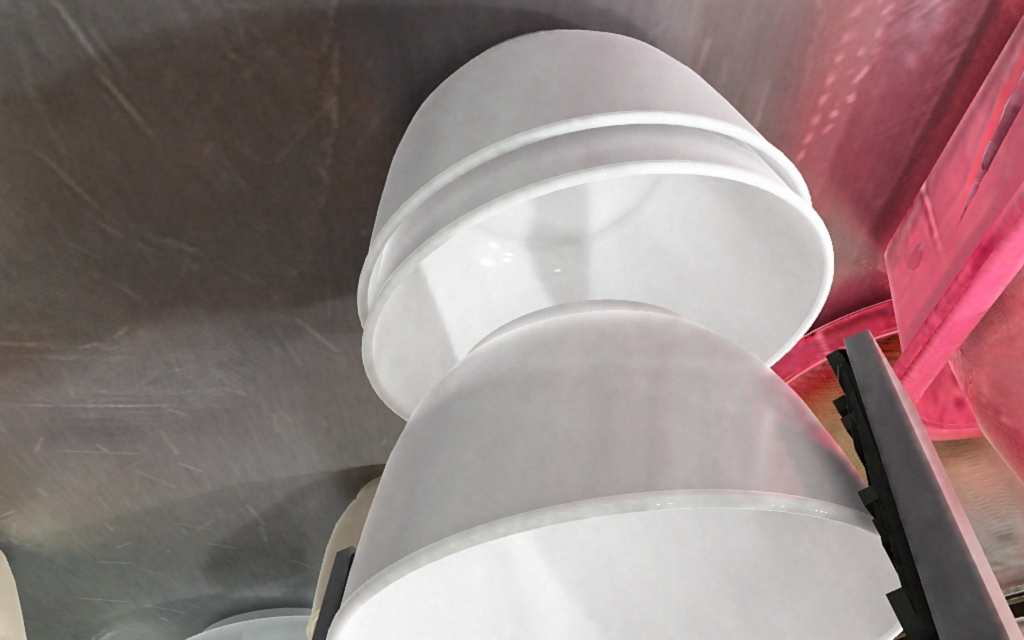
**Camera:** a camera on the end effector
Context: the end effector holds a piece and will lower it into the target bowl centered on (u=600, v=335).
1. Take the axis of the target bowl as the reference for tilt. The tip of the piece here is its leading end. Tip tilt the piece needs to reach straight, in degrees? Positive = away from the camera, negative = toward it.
-5.3°

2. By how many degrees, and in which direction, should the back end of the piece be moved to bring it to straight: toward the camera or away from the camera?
5.3°, away from the camera

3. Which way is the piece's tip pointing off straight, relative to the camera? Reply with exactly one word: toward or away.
away

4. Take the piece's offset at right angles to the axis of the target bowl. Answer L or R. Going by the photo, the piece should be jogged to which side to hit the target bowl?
R

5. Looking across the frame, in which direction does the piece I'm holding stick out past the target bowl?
To the left.

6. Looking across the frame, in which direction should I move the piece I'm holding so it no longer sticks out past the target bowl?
To the right.

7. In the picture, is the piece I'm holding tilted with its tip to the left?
No
